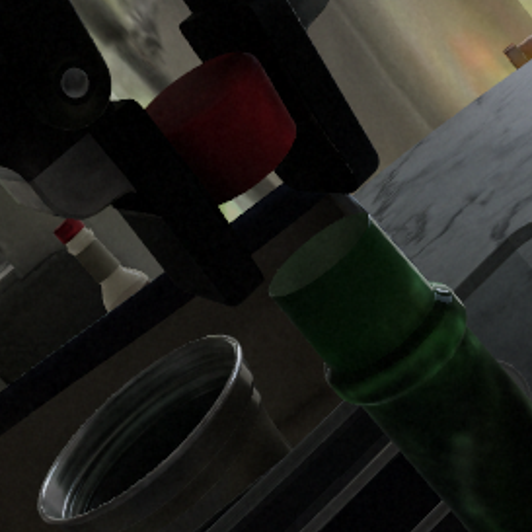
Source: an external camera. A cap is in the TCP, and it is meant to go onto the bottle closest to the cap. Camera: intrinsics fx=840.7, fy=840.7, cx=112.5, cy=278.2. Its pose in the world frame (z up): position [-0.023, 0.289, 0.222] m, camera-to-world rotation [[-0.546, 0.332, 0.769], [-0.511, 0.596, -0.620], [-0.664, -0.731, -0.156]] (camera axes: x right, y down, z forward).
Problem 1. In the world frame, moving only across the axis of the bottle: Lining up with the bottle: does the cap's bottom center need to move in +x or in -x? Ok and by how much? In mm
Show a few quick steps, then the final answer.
Move right ≈ 0.9 mm, along [-0.77, -0.64, 0.00]
Move away from the camera ≈ -2.1 mm, along [0.64, -0.77, 0.00]
x: 0.9 × -0.77 + -2.1 × 0.64 = -2.0 mm
Answer: 2.0 mm -x
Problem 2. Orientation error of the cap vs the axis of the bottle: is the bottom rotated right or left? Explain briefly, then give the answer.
Bottom at (232, 163)
10 mm back along its center line: (201, 116)
If it were straight, that would be at (193, 117)
The difference has a component of 6.7 px right
At about 6.25 px/mm, that's 6.7 / 6.25 = 1.1 mm
Its rear end leans asin(1.1 / 10) = 6° that way, so its bottom points left
Answer: Left
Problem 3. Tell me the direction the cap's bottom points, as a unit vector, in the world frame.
[0.26, -0.14, -0.96]
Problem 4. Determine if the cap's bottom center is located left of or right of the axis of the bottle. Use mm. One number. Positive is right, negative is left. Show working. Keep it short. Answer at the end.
Bottom at (232, 163), bottle at (317, 254)
Gap along the axis ≈ 20.8 mm
Pushed straight on, it lands at (310, 255)
Its miss has a component of 5.5 px left
Scale that way ≈ 6.03 px/mm
Offset = 5.5 / 6.03 = 0.9 mm
Answer: -0.9
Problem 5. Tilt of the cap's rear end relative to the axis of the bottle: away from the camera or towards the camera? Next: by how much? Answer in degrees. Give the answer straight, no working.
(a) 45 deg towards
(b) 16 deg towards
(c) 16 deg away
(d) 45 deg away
b
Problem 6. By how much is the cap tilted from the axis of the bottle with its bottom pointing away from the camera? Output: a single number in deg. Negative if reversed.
16
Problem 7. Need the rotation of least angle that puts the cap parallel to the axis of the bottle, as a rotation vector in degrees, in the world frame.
[8, 15, 0]
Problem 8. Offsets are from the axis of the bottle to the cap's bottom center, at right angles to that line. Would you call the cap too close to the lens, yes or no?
No
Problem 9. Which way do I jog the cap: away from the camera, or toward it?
toward
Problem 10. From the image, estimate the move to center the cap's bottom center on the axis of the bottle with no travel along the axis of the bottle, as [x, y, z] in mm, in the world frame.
[-2.0, 1.0, 0.0]
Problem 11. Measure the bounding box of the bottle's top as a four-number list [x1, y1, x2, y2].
[267, 211, 370, 297]
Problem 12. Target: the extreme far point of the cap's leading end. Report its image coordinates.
(216, 140)
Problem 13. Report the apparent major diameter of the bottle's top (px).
127
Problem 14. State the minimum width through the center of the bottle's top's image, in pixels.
37
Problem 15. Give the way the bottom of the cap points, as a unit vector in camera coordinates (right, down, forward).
[0.57, 0.70, 0.43]
